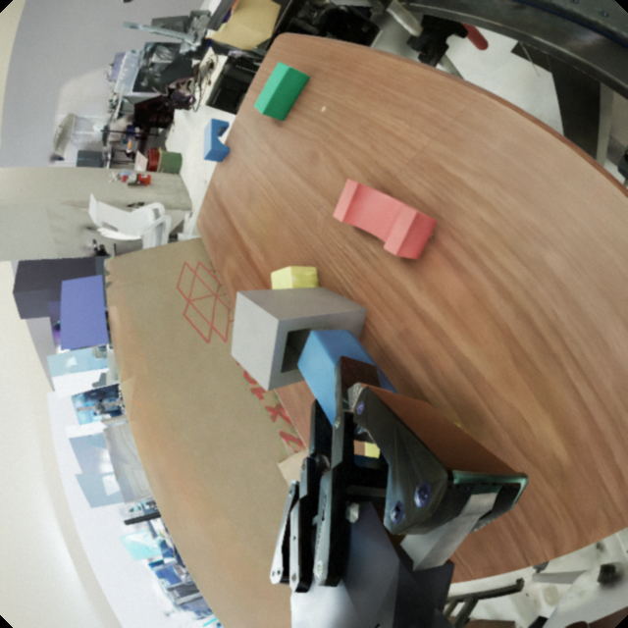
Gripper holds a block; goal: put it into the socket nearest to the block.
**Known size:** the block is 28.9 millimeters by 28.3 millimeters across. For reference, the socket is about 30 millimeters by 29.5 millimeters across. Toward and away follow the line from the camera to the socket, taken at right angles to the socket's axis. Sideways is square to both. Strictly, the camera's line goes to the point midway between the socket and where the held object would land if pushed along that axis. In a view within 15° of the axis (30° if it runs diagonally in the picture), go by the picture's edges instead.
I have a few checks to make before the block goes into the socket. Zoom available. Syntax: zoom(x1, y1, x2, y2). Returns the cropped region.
zoom(230, 270, 360, 400)
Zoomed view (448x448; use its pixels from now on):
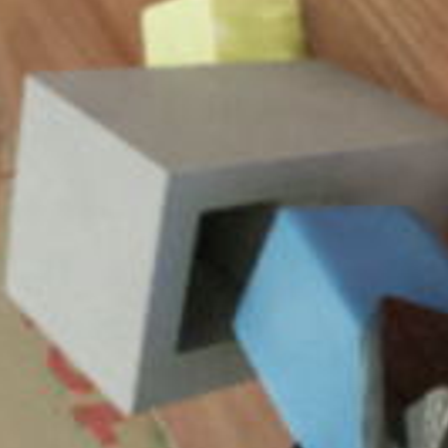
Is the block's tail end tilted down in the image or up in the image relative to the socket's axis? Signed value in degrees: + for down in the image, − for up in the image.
18.2
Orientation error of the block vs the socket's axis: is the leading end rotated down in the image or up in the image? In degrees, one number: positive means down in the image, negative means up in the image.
-18.2
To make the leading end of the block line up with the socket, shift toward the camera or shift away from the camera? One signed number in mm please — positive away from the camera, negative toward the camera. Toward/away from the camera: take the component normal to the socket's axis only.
-1.1
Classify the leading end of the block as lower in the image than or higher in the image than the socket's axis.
higher
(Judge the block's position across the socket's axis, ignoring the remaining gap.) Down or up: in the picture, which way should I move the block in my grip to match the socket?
down
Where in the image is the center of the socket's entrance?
[250, 272]
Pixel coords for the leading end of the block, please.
[321, 262]
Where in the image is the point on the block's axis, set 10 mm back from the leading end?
[346, 300]
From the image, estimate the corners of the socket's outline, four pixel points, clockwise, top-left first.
[199, 211], [324, 191], [294, 323], [174, 355]
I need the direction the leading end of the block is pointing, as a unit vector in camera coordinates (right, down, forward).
[-0.42, -0.60, 0.68]
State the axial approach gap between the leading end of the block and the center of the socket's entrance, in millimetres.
11.3 mm
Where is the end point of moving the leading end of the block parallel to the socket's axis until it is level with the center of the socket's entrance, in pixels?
[280, 236]
